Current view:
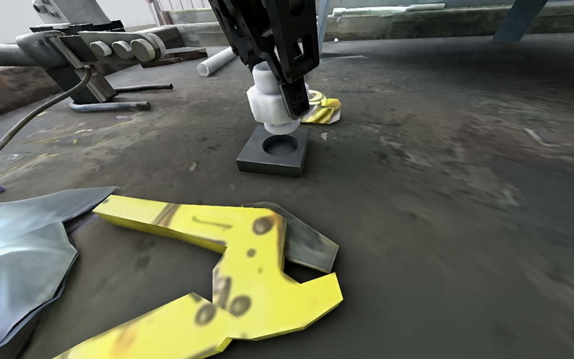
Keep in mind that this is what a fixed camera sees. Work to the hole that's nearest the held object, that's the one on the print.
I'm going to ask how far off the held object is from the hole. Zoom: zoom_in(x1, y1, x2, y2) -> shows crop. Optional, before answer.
zoom_in(220, 60, 350, 190)
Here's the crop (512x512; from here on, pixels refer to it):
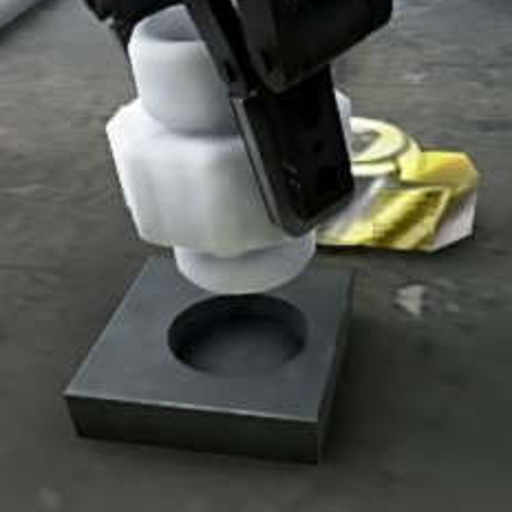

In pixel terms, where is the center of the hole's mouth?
(238,331)

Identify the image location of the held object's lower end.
(247,258)

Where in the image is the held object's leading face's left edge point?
(182,267)

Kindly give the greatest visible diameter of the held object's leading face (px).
132 px

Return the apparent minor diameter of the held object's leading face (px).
68 px

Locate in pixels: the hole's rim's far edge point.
(235,293)

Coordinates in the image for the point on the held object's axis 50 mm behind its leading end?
(221,85)

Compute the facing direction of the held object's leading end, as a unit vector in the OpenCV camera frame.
[0.11, 0.68, 0.73]

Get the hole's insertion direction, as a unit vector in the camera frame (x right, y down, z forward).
[0.04, 0.70, 0.72]

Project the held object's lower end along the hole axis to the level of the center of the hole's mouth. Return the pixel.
(250,305)

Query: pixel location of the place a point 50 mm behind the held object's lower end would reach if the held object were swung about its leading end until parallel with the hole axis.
(235,82)

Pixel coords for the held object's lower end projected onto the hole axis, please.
(234,283)

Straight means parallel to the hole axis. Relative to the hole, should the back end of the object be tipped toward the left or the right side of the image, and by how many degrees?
Toward the right side, 4 degrees

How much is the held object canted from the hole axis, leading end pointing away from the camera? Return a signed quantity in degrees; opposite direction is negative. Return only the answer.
+1

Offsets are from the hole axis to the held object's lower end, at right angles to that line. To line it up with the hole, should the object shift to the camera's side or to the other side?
the camera's side

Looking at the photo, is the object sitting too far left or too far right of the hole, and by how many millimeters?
Too far right, 4.5 mm

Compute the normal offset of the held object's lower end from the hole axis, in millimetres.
15.0 mm
